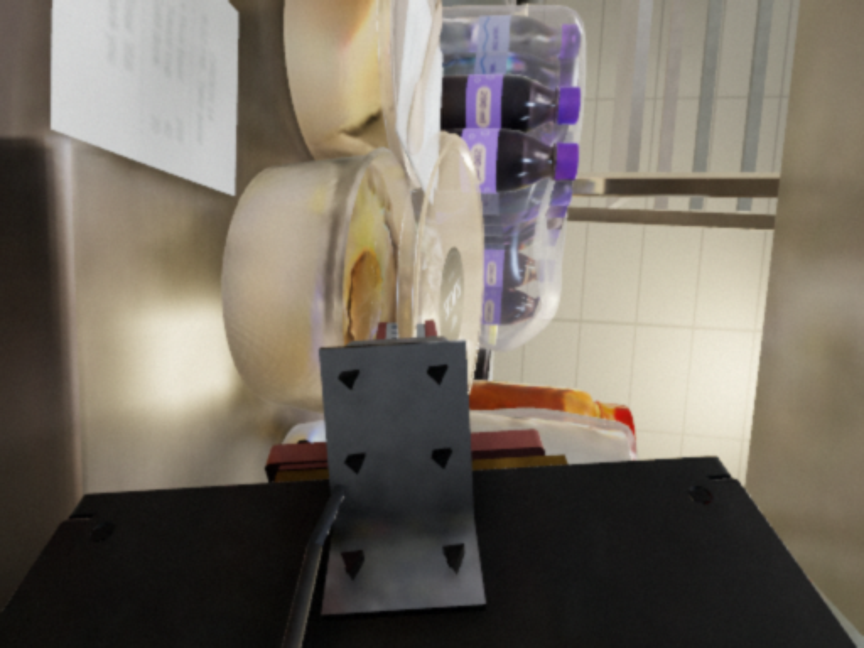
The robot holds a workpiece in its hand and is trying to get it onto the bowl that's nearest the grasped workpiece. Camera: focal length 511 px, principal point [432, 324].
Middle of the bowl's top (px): [388, 291]
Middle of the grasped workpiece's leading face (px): [446, 290]
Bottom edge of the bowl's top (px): [382, 425]
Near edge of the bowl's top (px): [341, 289]
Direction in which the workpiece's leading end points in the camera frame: [-0.96, -0.06, 0.26]
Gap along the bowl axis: 32.4 mm
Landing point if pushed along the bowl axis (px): [383, 287]
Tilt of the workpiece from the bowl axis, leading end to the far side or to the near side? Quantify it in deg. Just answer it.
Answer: 5° to the far side
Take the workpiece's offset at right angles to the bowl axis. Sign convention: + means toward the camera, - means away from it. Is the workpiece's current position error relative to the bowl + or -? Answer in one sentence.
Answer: The error is +.
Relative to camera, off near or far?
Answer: Near
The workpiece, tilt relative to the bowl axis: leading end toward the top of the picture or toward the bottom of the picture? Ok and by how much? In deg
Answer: 0°
